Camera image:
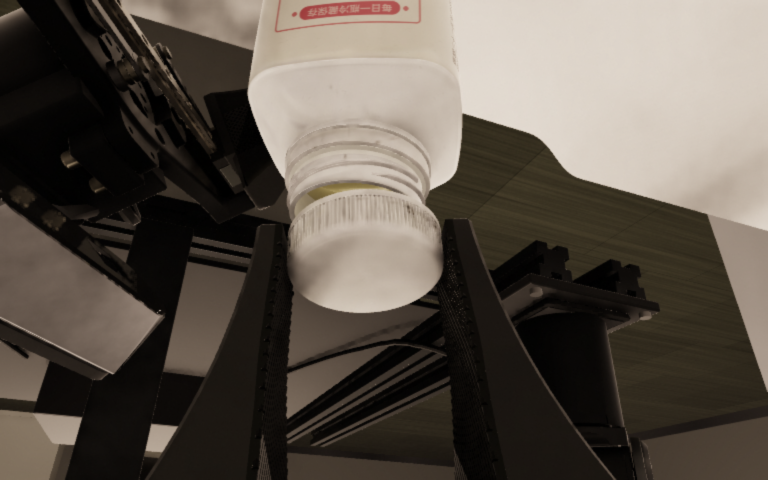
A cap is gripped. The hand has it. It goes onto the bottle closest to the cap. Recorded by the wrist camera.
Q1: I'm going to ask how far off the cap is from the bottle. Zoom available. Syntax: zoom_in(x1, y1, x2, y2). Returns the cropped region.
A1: zoom_in(190, 100, 470, 380)
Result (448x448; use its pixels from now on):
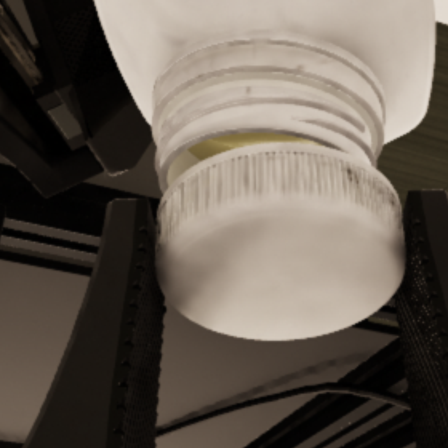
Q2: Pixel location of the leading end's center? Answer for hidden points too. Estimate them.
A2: (279, 223)
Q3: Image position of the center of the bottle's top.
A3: (265, 189)
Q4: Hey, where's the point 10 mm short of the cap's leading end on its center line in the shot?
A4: (282, 274)
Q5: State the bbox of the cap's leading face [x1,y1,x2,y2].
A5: [157, 141, 400, 289]
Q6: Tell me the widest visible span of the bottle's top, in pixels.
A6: 215 px
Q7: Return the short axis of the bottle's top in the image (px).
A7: 111 px
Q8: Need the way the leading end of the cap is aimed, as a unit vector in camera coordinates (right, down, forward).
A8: [-0.06, -0.80, 0.60]
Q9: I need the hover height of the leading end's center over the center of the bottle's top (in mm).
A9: 5.8 mm
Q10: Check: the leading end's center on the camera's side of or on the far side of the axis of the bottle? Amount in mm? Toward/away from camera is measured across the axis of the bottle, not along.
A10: Far side, 0.6 mm
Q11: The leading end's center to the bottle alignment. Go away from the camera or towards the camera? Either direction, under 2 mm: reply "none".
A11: none
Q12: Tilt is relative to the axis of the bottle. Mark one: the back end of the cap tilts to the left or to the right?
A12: right
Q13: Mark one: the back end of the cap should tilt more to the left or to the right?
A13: left
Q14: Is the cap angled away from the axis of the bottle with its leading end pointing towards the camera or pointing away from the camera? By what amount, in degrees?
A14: Away, 8 deg
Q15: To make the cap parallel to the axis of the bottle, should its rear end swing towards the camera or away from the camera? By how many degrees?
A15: Away, 8 deg
